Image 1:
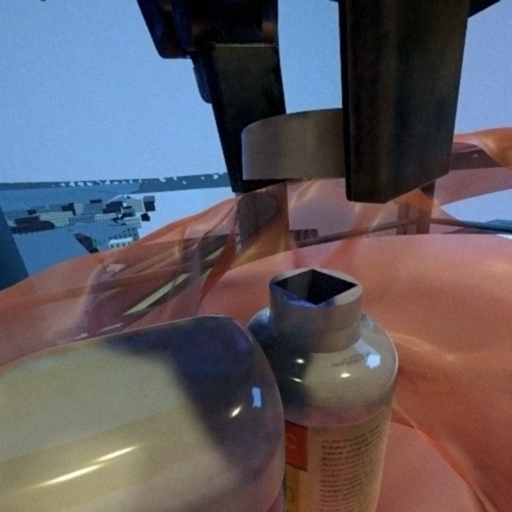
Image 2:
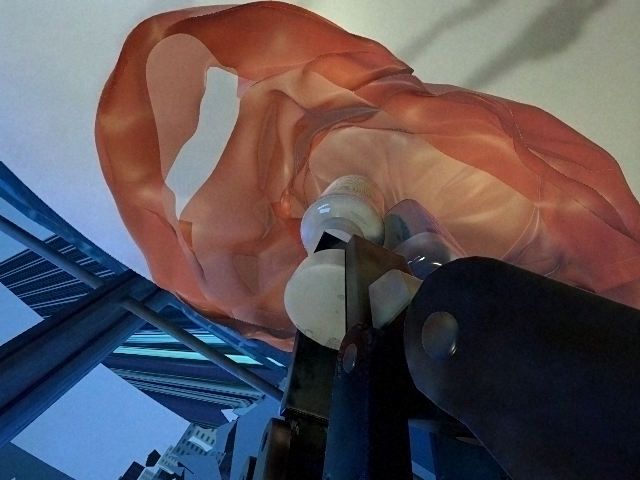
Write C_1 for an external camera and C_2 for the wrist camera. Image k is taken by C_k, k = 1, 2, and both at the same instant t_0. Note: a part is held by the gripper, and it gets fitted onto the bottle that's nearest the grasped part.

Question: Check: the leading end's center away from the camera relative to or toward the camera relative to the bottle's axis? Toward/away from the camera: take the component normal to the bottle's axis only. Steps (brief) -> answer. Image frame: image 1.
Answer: Image 1: leading end at [318, 177], bottle at [313, 284]
Image 2: leading end at [340, 292], bottle at [333, 254]
Let g be the gap along the axis, d the offset away from image 1's camera, and s the offset to the right in image 1
s ≈ 1.0 mm
In image 1 it looks 27.5 mm out along the axis: 0.91 g + 0.42 d = 27.5
In image 2 it looks 8.1 mm across the axis (right is positive): -0.81 d - 0.58 s = 8.1
Solving: g = 35.2 mm, d = -10.7 mm
So: toward
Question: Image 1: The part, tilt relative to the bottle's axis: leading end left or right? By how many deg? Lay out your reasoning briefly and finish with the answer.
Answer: Leading end at [318, 177]
10 mm back along its center line: [321, 135]
If it were straight, that would be at [319, 135]
The difference has a component of 1.6 px right
At about 4.2 px/mm, that's 1.6 / 4.2 = 0.4 mm
Its rear end leans asin(0.4 / 10) = 2° that way, so its leading end points left
So: 2° left
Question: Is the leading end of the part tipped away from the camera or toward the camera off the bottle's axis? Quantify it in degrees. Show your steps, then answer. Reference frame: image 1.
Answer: If it were straight, the part would be seen about 89° from end-on
It's seen about 90° from end-on
Its rear end leans 90 - 89 = 1° away from the camera, so its leading end points toward the camera
So: 1° toward
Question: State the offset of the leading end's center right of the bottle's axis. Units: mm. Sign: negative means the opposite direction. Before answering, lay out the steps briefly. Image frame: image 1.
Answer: Leading end at [318, 177], bottle at [313, 284]
Gap along the axis ≈ 35.2 mm
Pushed straight on, it lands at [316, 298]
Its miss has a component of 3.1 px right
Scale that way ≈ 3.16 px/mm
Offset = 3.1 / 3.16 = 1.0 mm
So: 1.0
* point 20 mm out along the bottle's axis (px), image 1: [314, 227]
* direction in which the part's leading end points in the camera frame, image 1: [0.02, 0.95, 0.30]
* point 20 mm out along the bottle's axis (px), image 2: [325, 275]
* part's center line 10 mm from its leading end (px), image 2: [334, 310]
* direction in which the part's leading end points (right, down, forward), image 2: [0.28, -0.42, 0.86]
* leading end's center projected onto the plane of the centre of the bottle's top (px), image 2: [351, 249]
